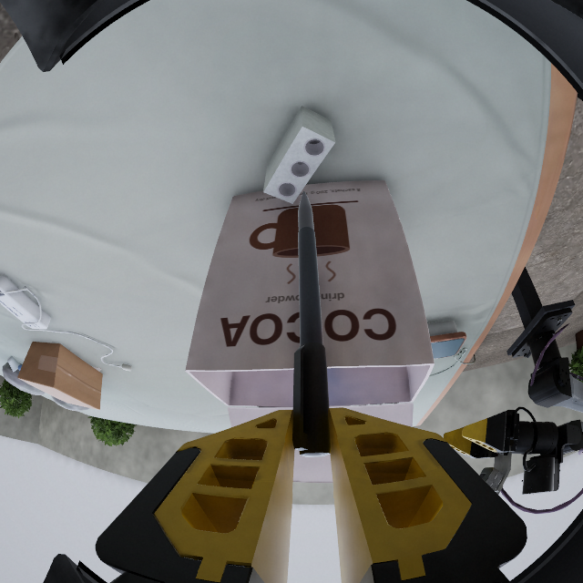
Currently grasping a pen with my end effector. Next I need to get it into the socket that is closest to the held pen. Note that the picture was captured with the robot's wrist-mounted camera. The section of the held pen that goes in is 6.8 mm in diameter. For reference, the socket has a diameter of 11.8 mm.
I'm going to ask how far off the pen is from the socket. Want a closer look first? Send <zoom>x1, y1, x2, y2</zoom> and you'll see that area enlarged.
<zoom>260, 130, 360, 230</zoom>
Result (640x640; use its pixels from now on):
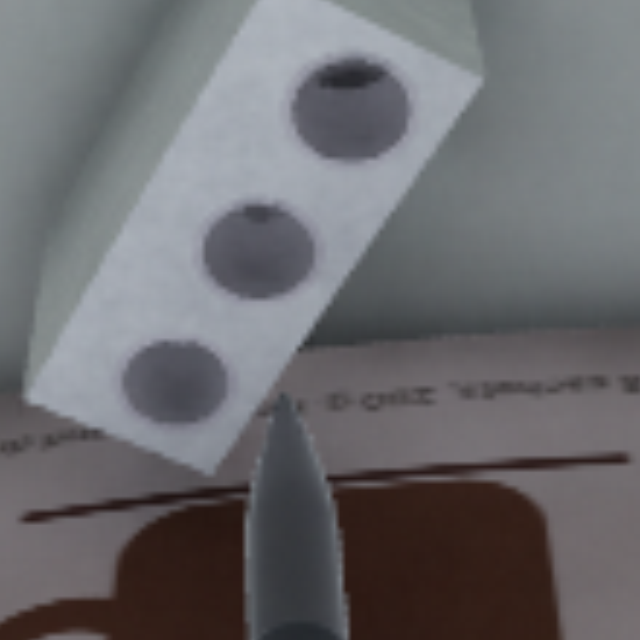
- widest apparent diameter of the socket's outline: 113 px
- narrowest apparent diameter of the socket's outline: 94 px
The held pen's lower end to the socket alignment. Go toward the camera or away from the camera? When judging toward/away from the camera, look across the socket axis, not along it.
toward
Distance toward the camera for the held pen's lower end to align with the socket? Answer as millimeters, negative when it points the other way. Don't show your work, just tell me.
2.8
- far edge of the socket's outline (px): (259,299)
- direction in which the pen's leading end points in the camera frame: [0.01, -0.77, 0.64]
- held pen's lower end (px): (284,394)
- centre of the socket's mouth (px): (258,253)
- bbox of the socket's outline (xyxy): [202, 205, 315, 299]
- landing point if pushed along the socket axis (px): (282,275)
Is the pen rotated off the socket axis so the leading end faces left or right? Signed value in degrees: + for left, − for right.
1
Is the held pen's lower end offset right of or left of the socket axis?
right
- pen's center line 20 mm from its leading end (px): (290,510)
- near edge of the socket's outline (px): (258,205)
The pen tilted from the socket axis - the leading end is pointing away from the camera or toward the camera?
away
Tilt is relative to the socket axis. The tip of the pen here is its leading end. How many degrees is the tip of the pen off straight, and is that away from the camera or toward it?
5°, away from the camera
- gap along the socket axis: 21.7 mm
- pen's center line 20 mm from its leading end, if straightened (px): (286,525)
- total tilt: 5°
